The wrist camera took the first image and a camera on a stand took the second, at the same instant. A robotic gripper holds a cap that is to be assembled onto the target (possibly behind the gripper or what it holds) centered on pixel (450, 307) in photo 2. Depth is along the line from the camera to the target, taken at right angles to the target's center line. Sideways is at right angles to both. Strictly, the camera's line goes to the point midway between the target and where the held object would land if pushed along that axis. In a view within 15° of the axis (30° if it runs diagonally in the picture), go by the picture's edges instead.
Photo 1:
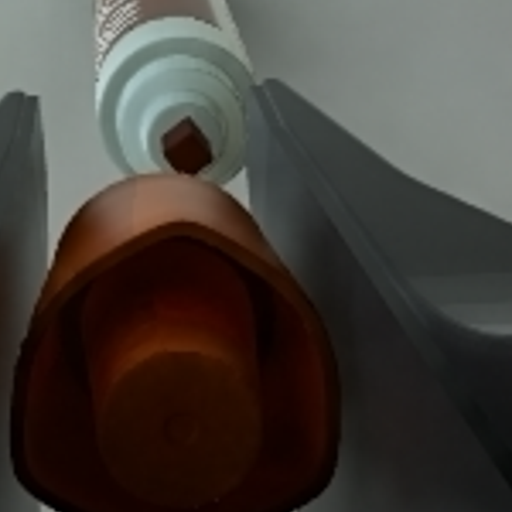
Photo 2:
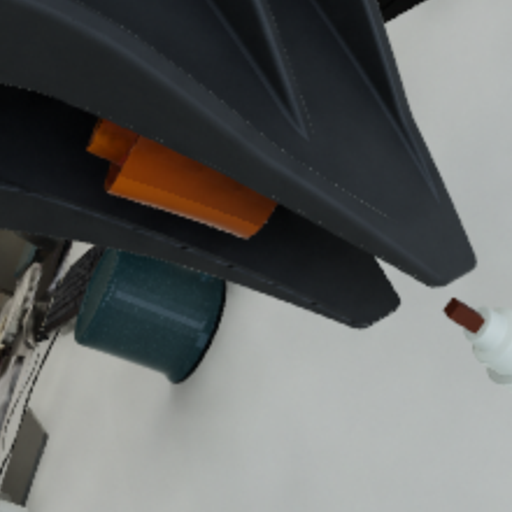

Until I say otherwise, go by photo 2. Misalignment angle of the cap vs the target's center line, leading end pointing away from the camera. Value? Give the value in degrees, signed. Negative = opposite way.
0

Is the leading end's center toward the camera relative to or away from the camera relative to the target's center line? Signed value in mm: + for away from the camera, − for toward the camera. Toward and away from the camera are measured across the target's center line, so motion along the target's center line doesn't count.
-3.8

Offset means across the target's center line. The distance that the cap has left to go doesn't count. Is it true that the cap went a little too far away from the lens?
No
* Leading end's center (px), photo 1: (162, 278)
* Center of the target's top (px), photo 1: (188, 157)
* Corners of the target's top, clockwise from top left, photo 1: (160, 156), (190, 130), (216, 159), (187, 184)
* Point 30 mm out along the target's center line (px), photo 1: (206, 244)
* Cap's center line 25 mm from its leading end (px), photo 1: (176, 405)
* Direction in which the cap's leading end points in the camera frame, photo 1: [-0.04, -0.18, 0.98]
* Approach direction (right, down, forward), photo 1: [-0.04, -0.18, 0.98]
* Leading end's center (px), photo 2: (264, 197)
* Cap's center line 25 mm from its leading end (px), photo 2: (120, 132)
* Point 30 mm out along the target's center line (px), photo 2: (322, 235)
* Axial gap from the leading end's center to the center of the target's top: 43.5 mm
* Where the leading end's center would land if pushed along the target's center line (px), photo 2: (463, 307)
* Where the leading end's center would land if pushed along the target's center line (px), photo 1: (147, 143)

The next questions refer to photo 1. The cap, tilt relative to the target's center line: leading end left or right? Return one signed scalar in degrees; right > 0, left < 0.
0

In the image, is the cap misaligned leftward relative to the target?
Yes
